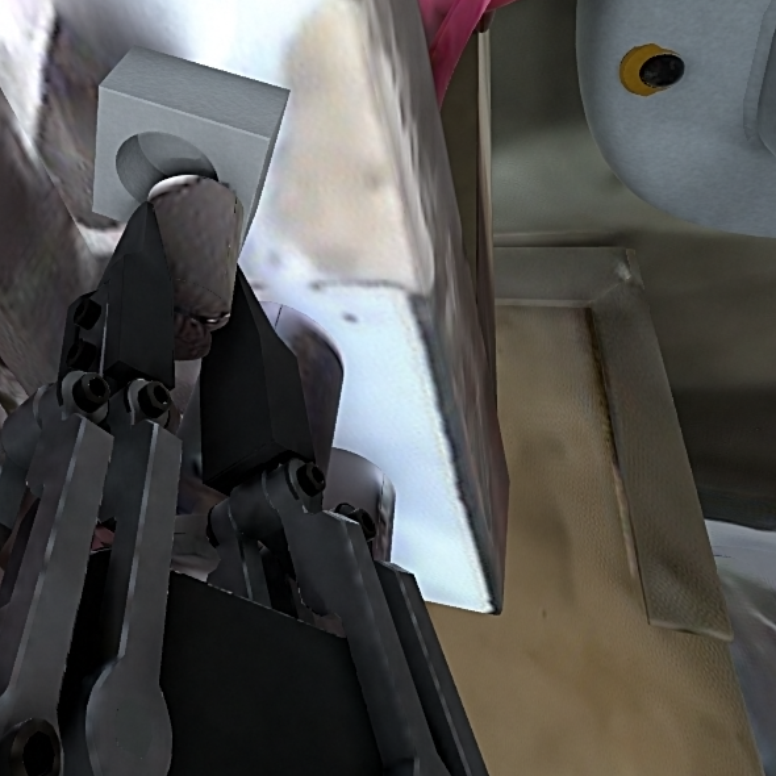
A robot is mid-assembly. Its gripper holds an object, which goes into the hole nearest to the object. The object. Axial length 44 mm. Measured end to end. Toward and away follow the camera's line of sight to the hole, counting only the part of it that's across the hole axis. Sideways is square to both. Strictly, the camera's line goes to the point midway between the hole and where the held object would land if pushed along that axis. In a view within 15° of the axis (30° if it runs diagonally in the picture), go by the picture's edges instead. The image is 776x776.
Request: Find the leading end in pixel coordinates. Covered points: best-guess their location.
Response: x=197, y=200
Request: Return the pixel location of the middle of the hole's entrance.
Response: x=166, y=176
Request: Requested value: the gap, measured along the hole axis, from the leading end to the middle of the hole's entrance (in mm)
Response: 4.7
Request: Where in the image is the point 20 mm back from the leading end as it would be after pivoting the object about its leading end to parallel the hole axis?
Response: x=172, y=249
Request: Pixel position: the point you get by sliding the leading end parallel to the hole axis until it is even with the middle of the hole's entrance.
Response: x=202, y=190
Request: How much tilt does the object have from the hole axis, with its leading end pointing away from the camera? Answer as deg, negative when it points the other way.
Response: -7
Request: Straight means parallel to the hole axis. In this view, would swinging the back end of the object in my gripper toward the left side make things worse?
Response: No
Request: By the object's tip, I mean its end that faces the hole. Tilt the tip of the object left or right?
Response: Right
